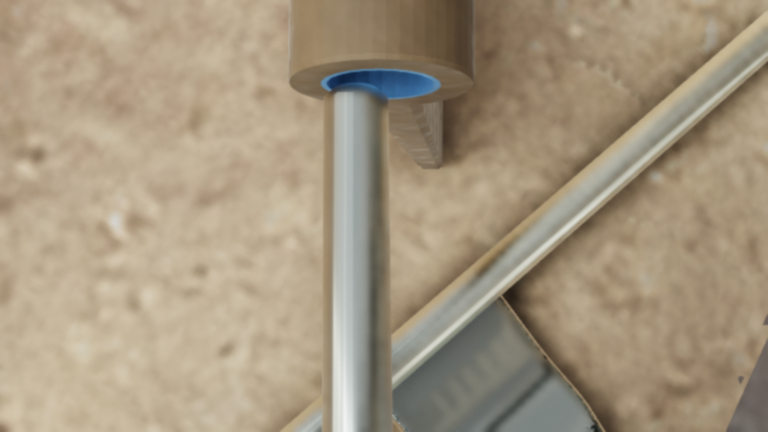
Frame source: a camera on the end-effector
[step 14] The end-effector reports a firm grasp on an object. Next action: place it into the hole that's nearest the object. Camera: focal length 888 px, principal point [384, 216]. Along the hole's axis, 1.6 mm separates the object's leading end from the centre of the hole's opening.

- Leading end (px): [355, 91]
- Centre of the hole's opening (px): [380, 85]
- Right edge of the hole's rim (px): [435, 85]
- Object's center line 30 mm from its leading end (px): [357, 356]
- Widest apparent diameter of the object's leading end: 65 px
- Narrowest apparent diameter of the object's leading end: 24 px
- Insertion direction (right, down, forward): [0.01, -0.99, 0.11]
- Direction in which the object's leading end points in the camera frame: [-0.01, -0.97, 0.24]
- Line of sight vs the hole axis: 76°
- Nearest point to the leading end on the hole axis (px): [380, 98]
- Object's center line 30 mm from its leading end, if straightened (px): [352, 356]
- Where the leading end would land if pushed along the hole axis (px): [355, 77]

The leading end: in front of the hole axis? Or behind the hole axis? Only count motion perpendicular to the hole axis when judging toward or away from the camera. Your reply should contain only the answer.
In front

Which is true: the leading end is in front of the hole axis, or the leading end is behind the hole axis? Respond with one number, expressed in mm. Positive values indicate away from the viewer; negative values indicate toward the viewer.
-3.2

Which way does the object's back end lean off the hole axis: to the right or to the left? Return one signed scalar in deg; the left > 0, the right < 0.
-1

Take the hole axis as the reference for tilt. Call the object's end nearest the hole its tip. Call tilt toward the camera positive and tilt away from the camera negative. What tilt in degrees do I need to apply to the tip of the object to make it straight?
+8°
